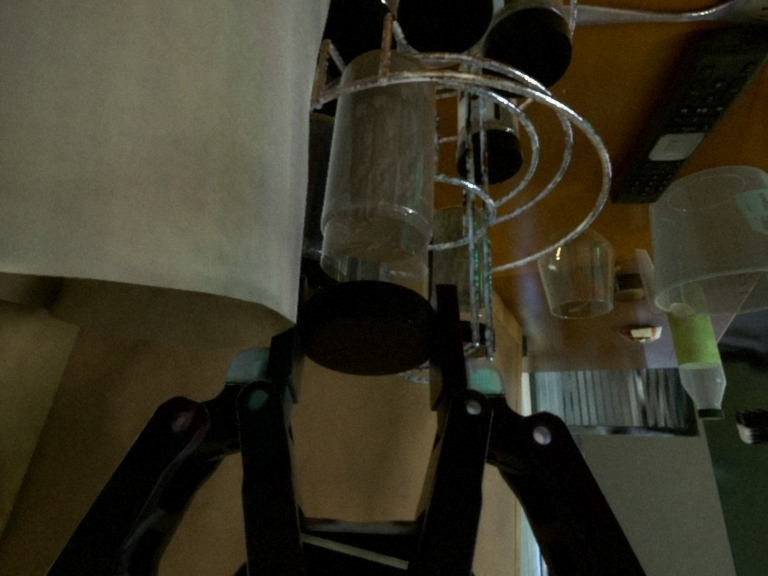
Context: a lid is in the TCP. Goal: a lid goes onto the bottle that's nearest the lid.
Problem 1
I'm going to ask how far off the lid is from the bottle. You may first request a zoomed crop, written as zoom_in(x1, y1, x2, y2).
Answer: zoom_in(220, 170, 460, 410)
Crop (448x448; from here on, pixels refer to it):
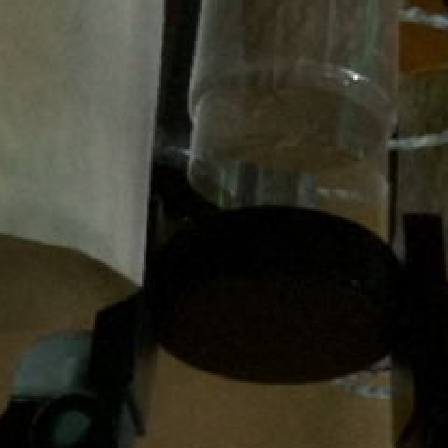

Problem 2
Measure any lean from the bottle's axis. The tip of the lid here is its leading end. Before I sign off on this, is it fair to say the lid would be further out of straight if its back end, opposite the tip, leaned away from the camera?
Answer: No

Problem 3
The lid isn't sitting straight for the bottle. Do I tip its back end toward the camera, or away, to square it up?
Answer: Away

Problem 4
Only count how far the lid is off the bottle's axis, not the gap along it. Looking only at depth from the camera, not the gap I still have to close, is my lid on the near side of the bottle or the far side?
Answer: It's on the near side.

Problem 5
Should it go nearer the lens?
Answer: No

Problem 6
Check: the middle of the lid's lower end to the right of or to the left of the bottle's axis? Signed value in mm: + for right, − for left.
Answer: -0.4
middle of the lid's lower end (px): [278, 275]
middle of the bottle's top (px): [291, 133]
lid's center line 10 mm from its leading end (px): [276, 323]
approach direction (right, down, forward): [0.06, -0.92, 0.38]
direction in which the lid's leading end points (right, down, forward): [0.02, -0.82, 0.57]
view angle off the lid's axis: 59 degrees

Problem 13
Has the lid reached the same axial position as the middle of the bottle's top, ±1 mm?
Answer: no
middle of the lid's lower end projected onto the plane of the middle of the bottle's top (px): [290, 125]
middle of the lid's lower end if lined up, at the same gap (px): [280, 281]
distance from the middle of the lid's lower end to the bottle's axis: 3.2 mm
